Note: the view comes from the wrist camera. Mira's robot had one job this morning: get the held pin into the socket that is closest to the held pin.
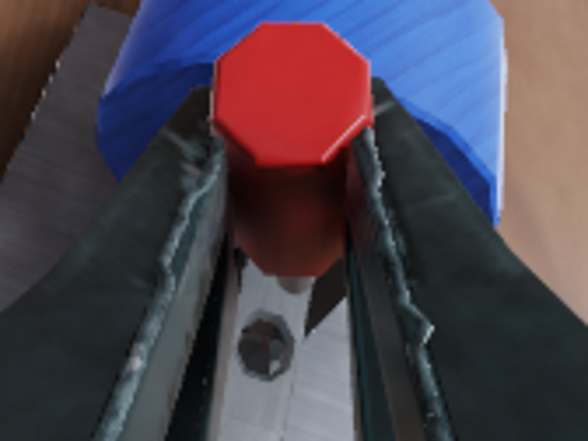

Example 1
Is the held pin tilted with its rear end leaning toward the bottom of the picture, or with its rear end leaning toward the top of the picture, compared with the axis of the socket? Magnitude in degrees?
Down, 2°

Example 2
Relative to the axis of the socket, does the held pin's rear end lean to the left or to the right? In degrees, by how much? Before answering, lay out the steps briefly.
Leading end at [296, 286]
50 mm back along its center line: [292, 120]
If it were straight, that would be at [435, 118]
The difference has a component of 138.4 px to the left
At about 9.49 px/mm, that's 138.4 / 9.49 = 14.6 mm
Its rear end leans asin(14.6 / 50) = 17° that way, so its leading end points to the right
Final answer: Left, 17°

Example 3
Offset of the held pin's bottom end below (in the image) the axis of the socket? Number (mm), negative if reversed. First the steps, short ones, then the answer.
Leading end at [296, 286], socket at [263, 344]
Gap along the axis ≈ 10.5 mm
Pushed straight in, it lands at [276, 310]
Its miss has a component of 34.9 px toward the top of the picture
Scale that way ≈ 7.5 px/mm
Offset = 34.9 / 7.5 = 4.7 mm
Final answer: -4.7

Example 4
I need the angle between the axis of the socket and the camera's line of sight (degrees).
21°

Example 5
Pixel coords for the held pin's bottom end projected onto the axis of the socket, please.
[283, 321]
